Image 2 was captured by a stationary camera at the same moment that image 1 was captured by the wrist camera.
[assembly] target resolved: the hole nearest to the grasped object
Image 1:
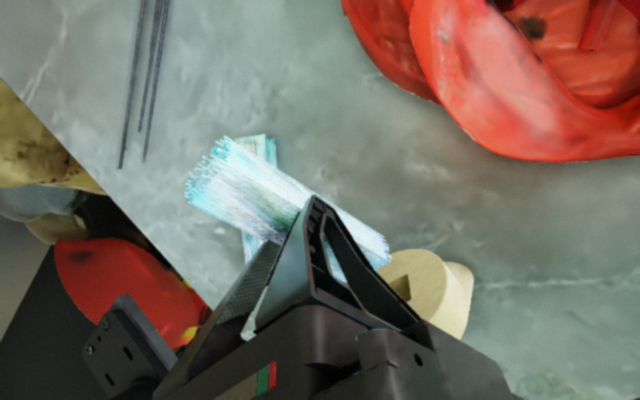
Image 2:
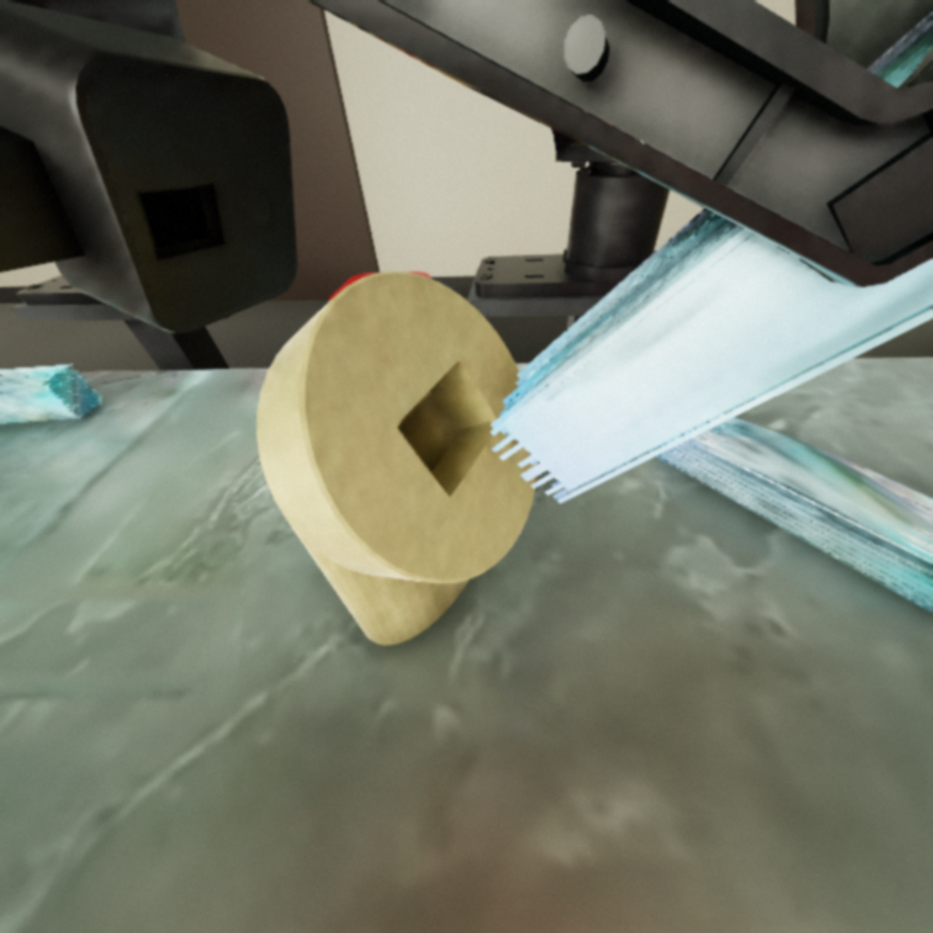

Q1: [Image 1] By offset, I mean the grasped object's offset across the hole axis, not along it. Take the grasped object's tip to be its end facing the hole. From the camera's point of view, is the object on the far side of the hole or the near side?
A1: The far side
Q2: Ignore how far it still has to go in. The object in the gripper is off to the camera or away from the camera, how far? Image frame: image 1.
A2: Away from the camera, 2.6 mm.
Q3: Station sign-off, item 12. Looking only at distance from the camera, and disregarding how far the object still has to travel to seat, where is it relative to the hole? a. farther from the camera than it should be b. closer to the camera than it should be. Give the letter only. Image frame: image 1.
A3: a
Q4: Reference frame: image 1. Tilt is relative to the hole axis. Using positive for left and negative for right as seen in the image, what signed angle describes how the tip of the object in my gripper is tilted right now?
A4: -15.1°
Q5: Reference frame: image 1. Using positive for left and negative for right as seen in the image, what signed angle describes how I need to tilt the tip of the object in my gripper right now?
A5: 15.1°
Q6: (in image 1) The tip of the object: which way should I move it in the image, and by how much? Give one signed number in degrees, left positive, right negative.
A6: 15.1°
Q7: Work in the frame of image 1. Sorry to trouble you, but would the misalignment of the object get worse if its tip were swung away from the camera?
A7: Yes
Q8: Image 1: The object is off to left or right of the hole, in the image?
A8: Right
